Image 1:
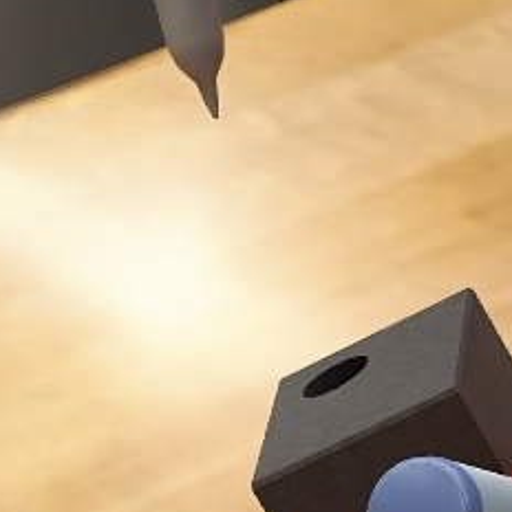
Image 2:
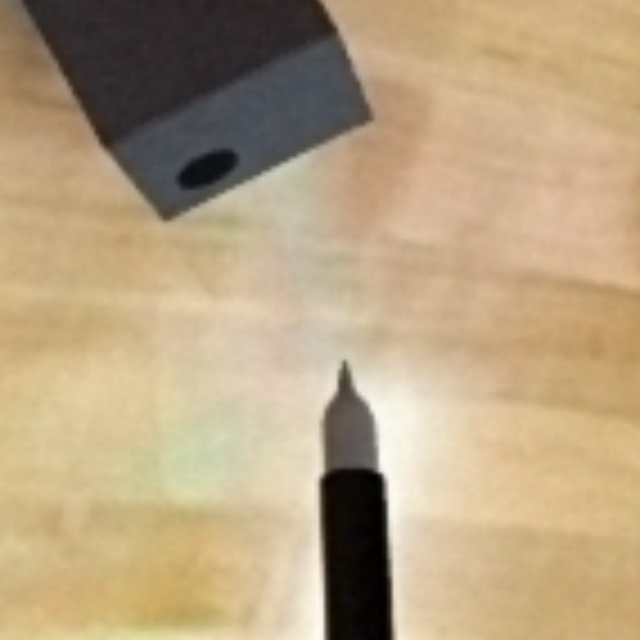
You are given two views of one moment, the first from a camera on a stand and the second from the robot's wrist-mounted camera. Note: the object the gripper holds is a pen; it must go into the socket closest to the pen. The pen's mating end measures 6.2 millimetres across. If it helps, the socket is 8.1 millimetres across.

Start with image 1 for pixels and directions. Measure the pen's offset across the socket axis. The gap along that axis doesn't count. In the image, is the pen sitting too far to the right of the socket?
Yes
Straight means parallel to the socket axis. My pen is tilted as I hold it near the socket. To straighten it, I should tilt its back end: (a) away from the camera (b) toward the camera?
b
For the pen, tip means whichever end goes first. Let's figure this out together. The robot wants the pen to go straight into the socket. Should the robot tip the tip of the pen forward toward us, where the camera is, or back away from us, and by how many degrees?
Back away from us, 17 degrees.
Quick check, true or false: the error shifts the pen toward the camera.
True
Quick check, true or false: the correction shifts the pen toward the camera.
False
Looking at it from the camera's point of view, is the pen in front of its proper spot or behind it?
front
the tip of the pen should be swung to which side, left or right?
right
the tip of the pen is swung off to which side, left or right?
left
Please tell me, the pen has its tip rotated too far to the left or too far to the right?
Too far to the left.
